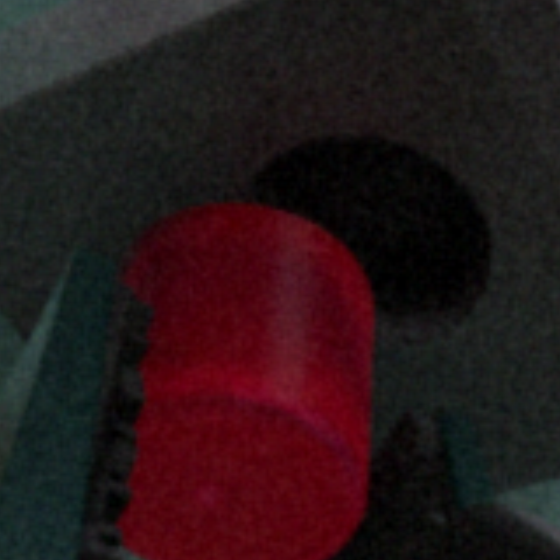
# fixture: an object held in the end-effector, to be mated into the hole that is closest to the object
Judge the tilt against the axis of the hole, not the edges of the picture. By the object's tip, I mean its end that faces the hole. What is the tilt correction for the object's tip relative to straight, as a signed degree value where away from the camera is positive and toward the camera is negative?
+3°
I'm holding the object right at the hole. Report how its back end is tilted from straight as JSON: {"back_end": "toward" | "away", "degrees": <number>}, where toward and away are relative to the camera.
{"back_end": "away", "degrees": 3}
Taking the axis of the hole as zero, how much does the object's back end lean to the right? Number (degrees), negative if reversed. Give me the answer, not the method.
+9
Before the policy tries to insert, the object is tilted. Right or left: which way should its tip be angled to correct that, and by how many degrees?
Right, 9 degrees
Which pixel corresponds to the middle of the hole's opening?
x=362, y=247
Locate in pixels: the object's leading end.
x=245, y=302
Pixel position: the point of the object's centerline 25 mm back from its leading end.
x=218, y=469
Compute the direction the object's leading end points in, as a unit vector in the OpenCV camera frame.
[0.05, -0.73, 0.68]
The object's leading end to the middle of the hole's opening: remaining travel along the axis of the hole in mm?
16 mm
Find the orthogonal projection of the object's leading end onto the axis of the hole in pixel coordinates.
x=334, y=325
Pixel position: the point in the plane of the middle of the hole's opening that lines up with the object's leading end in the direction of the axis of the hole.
x=278, y=226
